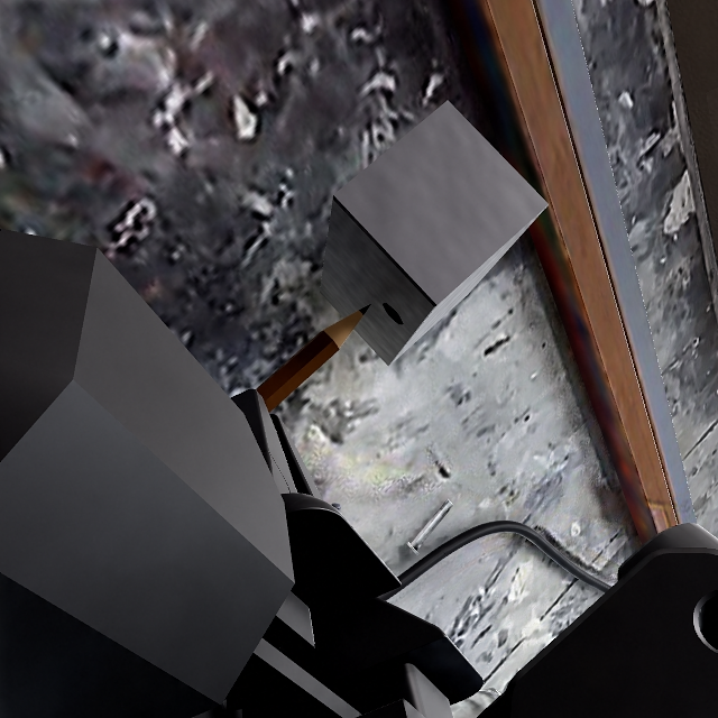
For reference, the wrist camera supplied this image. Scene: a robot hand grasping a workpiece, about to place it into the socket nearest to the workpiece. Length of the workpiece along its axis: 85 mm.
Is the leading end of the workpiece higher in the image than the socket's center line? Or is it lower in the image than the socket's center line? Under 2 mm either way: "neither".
Higher
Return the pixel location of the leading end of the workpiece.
(371, 303)
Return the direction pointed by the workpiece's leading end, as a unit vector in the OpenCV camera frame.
[0.73, -0.66, 0.19]
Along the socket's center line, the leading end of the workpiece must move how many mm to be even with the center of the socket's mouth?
1.7 mm
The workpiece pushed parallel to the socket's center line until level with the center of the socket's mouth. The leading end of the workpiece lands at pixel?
(376, 299)
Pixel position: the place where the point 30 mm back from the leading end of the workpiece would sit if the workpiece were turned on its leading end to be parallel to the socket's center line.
(287, 377)
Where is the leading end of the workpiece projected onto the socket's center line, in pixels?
(388, 318)
